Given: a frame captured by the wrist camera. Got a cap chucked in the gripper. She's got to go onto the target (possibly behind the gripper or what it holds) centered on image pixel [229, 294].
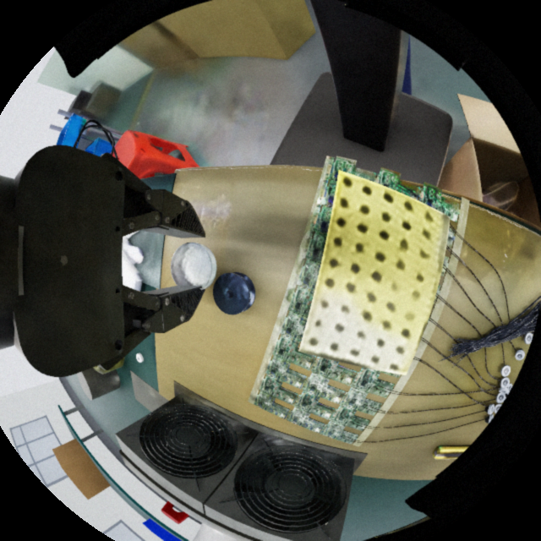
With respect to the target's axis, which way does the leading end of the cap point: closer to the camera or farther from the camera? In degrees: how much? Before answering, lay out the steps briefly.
Leading end at (195, 267)
10 mm back along its center line: (189, 267)
If it were straight, that would be at (187, 267)
The difference has a component of 1.4 px closer to the camera
At about 0.79 px/mm, that's 1.4 / 0.79 = 1.8 mm
Its rear end leans asin(1.8 / 10) = 10° that way, so its leading end points farther from the camera
Answer: farther, 10°
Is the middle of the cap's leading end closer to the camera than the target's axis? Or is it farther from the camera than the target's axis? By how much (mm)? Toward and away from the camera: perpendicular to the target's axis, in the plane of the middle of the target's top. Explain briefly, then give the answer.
Leading end at (195, 267), target at (229, 294)
Gap along the axis ≈ 16.7 mm
Pushed straight on, it lands at (205, 266)
Its miss has a component of 20.1 px farther from the camera
Scale that way ≈ 0.82 px/mm
Offset = 20.1 / 0.82 = 24.5 mm
Answer: farther, 24.5 mm
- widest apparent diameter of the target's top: 42 px
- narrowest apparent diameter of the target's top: 35 px
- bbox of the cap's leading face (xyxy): [175, 242, 216, 291]
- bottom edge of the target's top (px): (233, 315)
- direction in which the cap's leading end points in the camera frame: [0.20, -0.05, 0.98]
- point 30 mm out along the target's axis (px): (210, 299)
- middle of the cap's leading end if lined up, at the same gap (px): (219, 296)
